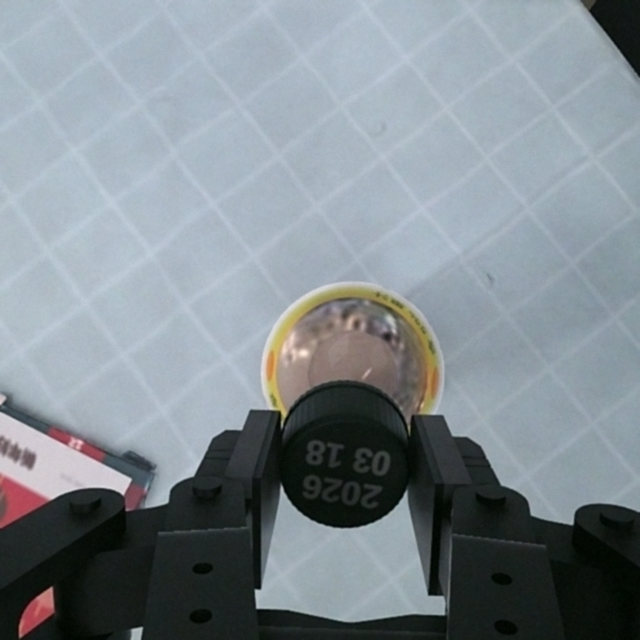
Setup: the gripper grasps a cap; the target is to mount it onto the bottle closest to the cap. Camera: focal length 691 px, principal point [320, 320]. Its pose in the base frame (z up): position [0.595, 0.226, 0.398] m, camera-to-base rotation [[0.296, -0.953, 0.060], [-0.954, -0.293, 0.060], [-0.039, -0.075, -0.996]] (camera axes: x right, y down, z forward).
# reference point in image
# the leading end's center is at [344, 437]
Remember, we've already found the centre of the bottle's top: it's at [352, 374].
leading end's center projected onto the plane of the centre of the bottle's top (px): [345, 428]
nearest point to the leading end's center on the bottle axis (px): [353, 375]
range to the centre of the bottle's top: 19.5 cm
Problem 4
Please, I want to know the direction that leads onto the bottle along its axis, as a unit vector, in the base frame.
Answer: [0.00, 0.00, -1.00]
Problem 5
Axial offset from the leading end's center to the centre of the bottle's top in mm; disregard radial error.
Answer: Can't tell exactly from nearly end-on: probably 23 to 43 mm. A side view would settle it.
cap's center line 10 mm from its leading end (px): [344, 459]
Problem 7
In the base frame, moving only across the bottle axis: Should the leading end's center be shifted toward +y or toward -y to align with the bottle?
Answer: +y
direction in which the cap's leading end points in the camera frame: [0.04, -0.32, 0.95]
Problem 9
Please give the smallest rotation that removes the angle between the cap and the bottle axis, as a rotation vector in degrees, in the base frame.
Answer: [-7, 22, 0]
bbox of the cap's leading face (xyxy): [281, 379, 408, 493]
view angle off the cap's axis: 29°
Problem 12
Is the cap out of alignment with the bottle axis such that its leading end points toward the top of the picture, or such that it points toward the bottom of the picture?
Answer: up
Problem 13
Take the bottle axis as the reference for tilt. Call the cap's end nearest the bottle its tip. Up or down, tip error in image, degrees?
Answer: Up 23°
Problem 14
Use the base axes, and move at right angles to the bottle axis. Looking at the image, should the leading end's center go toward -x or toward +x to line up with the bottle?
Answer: +x
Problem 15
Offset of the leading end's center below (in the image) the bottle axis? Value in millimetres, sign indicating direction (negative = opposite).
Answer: 14.9
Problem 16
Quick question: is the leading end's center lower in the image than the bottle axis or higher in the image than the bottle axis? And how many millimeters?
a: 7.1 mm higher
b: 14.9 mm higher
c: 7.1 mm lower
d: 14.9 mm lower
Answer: d
